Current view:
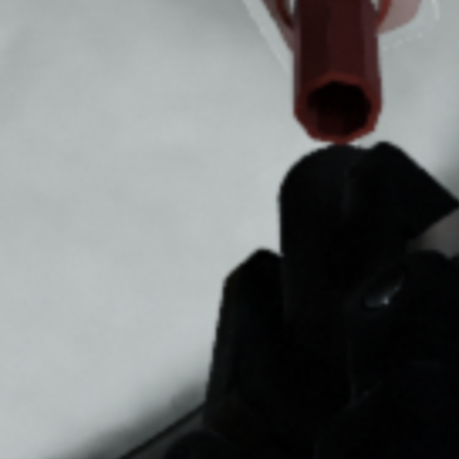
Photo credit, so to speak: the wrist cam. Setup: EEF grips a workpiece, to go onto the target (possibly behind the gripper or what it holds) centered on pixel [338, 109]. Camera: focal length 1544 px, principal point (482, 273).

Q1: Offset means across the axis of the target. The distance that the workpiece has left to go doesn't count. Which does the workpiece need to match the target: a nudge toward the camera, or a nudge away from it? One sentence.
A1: It needs a nudge toward the camera.

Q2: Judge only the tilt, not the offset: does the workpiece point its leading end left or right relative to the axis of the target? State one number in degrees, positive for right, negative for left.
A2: -2

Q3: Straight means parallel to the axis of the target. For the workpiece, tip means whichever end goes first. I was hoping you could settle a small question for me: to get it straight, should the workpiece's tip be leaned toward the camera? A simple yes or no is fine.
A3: Yes

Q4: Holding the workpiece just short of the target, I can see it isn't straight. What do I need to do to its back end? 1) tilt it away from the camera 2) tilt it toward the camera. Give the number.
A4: 1

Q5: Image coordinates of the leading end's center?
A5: (340, 199)

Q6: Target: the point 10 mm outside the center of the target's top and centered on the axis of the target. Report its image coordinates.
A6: (340, 150)

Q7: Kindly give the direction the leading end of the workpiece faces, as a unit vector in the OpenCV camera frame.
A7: [-0.14, -0.52, 0.84]

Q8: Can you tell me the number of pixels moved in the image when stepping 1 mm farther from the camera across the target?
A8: 5.9

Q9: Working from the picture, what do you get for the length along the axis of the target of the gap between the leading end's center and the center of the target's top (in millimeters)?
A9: 17.6

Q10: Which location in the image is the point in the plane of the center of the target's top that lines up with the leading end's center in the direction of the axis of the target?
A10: (337, 125)
